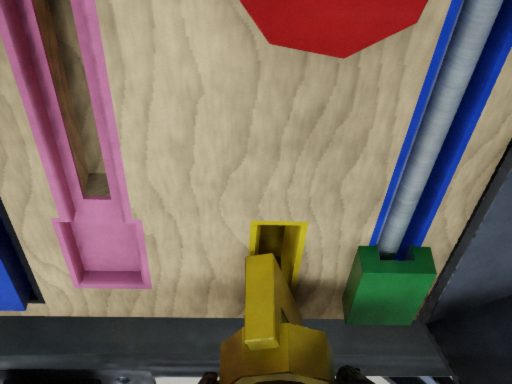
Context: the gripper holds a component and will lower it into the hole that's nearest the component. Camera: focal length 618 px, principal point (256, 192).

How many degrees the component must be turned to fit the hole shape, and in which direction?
18° clockwise
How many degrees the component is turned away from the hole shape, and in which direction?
18° counterclockwise
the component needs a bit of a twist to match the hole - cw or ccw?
cw
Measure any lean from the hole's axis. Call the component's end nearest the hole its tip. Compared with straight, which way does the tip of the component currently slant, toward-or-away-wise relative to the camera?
Toward the camera
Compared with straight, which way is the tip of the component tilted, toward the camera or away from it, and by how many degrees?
Toward the camera, 2°
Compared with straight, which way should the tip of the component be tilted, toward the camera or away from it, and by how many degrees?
Away from the camera, 2°
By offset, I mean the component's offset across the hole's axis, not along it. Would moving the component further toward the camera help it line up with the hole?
Yes
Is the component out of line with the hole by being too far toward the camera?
No
